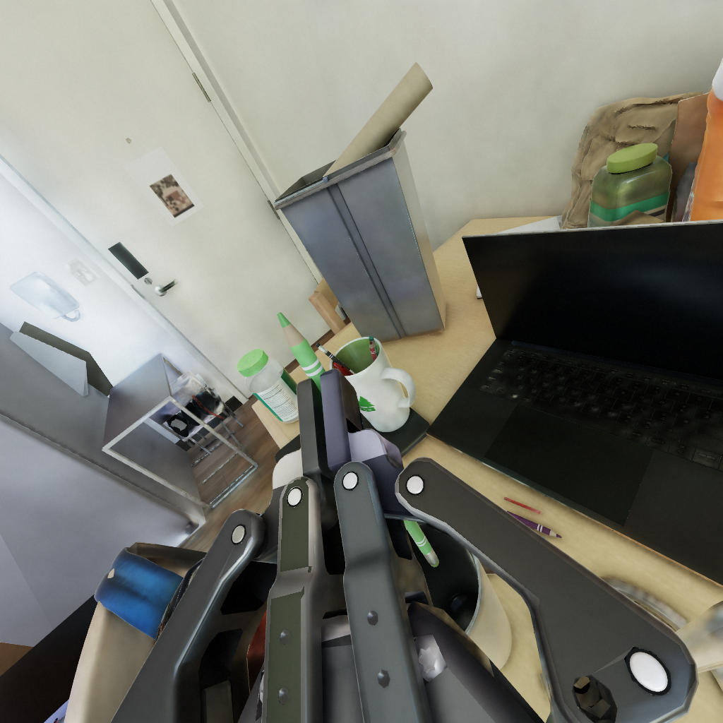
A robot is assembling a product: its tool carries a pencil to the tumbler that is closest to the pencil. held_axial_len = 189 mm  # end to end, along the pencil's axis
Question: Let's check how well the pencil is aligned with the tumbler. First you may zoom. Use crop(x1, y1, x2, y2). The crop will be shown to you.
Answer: crop(290, 430, 580, 720)
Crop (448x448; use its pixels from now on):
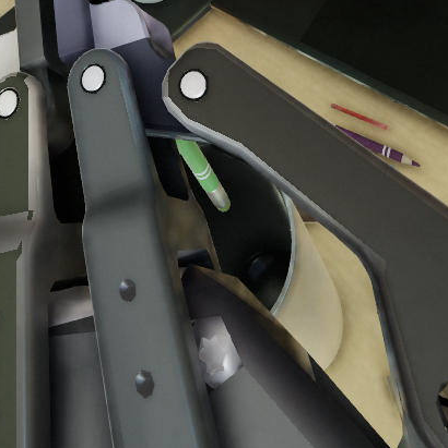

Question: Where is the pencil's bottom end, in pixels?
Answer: (223, 204)

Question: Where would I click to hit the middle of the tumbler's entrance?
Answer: (198, 222)

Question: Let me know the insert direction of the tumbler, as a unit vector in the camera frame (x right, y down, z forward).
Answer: [0.41, 0.69, 0.59]

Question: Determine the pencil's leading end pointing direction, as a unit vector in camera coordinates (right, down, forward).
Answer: [0.40, 0.77, 0.50]

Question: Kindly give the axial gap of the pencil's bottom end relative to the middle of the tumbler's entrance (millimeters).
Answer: 6 mm

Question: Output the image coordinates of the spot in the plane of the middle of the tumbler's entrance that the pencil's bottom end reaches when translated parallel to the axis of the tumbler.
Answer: (227, 209)

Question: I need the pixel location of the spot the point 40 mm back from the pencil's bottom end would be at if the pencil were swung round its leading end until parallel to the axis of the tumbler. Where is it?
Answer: (194, 171)

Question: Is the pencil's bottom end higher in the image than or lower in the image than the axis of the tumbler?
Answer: Higher

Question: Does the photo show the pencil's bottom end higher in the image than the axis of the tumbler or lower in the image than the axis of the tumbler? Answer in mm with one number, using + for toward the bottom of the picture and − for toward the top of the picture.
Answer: -4

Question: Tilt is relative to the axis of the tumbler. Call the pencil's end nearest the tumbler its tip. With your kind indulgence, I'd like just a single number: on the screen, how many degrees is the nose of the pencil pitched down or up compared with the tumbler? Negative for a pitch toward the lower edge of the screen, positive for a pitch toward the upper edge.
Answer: -7°

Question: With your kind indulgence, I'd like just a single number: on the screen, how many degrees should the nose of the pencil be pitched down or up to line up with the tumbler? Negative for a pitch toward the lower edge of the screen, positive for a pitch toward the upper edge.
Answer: +7°

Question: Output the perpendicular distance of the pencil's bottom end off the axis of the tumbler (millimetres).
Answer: 14 mm
